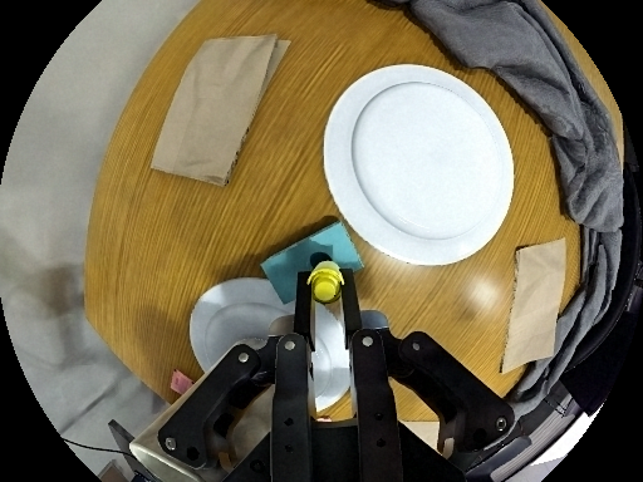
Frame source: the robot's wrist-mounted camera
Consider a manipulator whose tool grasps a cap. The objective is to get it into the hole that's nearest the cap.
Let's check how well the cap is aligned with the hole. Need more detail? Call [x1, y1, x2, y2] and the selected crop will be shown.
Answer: [260, 180, 390, 310]
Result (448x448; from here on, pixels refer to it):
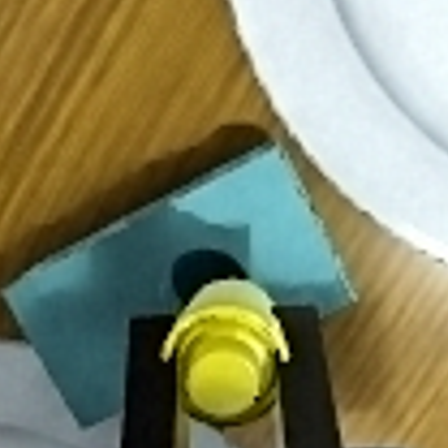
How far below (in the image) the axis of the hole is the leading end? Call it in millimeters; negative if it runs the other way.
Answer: -2.4
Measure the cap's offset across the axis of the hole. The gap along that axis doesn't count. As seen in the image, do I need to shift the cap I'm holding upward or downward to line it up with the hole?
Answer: downward
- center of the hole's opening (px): (206, 294)
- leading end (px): (231, 323)
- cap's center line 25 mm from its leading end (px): (223, 378)
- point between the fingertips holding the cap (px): (227, 352)
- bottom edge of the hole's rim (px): (206, 337)
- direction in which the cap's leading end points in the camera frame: [0.07, -0.16, 0.98]
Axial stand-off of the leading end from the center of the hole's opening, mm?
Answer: Unclear at this size: roughly 22 to 38 mm. A closer look would settle it.
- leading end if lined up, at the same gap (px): (190, 335)
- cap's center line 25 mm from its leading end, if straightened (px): (220, 375)
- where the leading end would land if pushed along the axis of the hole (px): (240, 282)
